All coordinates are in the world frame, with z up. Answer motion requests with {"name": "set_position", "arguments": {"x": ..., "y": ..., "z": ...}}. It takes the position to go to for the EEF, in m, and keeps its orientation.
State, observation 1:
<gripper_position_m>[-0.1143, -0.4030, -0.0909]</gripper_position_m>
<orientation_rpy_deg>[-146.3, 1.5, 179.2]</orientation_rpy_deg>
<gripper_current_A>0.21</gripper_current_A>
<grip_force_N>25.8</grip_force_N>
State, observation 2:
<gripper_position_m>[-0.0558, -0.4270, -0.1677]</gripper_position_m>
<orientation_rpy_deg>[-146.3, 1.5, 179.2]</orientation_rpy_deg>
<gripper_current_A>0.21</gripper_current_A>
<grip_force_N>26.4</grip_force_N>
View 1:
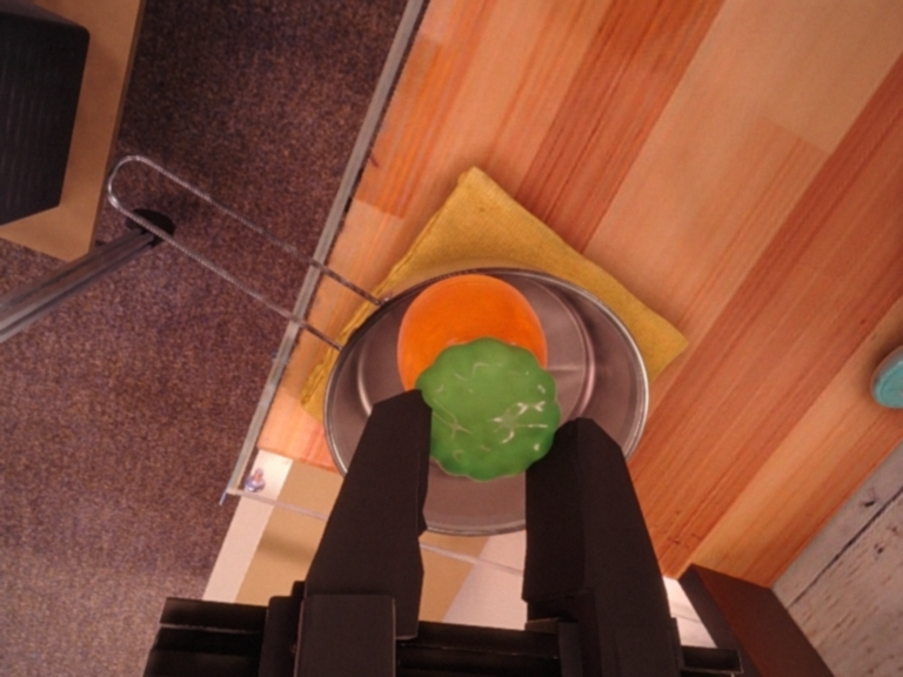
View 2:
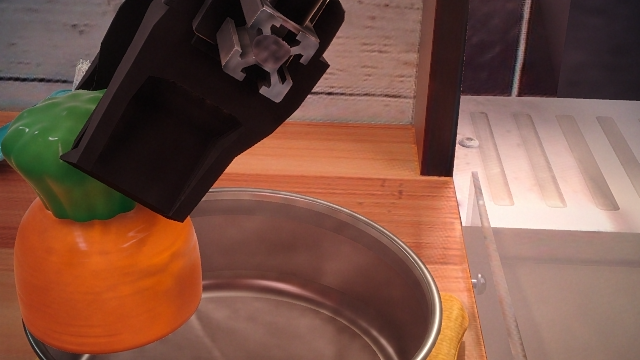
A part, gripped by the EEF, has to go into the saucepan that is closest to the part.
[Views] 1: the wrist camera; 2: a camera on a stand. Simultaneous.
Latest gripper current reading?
0.21 A

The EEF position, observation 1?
[-0.1143, -0.4030, -0.0909]

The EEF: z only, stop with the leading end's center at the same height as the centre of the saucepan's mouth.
{"name": "set_position", "arguments": {"x": -0.0558, "y": -0.4270, "z": -0.1756}}
